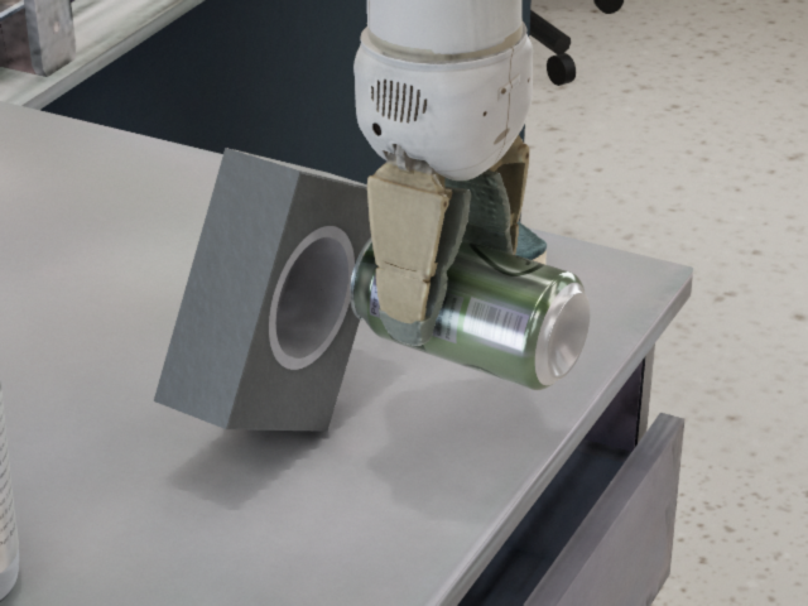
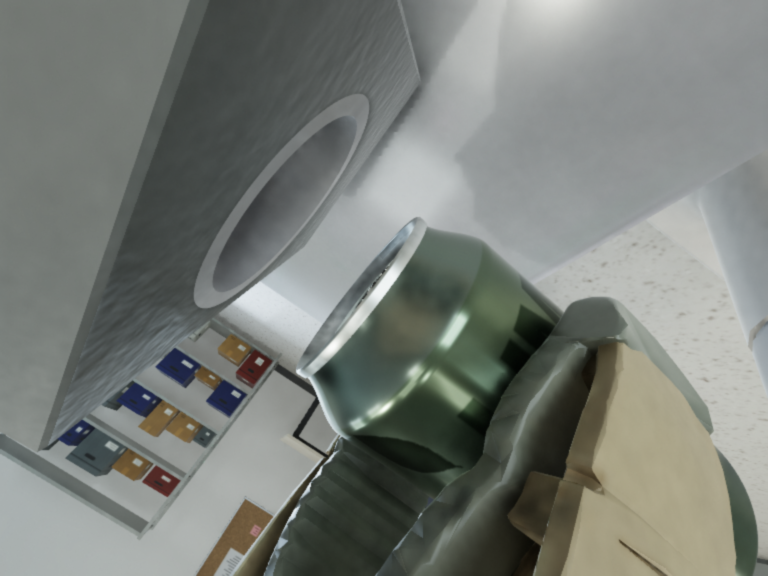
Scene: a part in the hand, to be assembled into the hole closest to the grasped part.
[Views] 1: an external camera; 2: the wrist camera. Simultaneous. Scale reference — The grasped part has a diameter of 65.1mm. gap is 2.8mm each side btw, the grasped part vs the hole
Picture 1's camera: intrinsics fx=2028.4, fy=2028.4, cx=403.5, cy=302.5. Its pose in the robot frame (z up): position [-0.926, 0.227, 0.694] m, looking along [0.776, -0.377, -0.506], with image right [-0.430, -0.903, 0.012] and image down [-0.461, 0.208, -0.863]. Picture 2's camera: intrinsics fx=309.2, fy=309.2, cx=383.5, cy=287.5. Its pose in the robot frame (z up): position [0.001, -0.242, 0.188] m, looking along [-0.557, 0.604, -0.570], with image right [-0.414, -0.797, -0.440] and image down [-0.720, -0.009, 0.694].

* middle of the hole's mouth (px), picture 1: (313, 298)
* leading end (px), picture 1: (375, 274)
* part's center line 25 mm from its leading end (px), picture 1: (414, 286)
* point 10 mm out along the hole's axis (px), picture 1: (327, 303)
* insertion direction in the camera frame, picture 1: [-0.84, -0.28, 0.46]
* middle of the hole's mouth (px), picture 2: (291, 209)
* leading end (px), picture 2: (356, 290)
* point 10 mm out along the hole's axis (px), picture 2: (315, 228)
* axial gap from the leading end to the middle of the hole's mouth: 32.0 mm
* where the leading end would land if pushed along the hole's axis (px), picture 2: (260, 215)
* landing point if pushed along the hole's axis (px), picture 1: (328, 258)

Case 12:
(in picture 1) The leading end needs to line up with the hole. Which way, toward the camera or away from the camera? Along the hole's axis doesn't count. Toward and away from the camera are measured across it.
toward

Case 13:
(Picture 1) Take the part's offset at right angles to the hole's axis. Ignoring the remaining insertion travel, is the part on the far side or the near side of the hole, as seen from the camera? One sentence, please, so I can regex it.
It is on the far side.

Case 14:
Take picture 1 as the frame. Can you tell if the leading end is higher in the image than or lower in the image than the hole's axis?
higher

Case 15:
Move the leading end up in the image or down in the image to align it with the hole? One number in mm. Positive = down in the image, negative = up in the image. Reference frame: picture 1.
23.8

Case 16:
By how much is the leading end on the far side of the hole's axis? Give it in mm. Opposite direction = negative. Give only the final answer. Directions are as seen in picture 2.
-22.8

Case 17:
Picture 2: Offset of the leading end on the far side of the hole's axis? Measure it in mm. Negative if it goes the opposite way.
-22.8
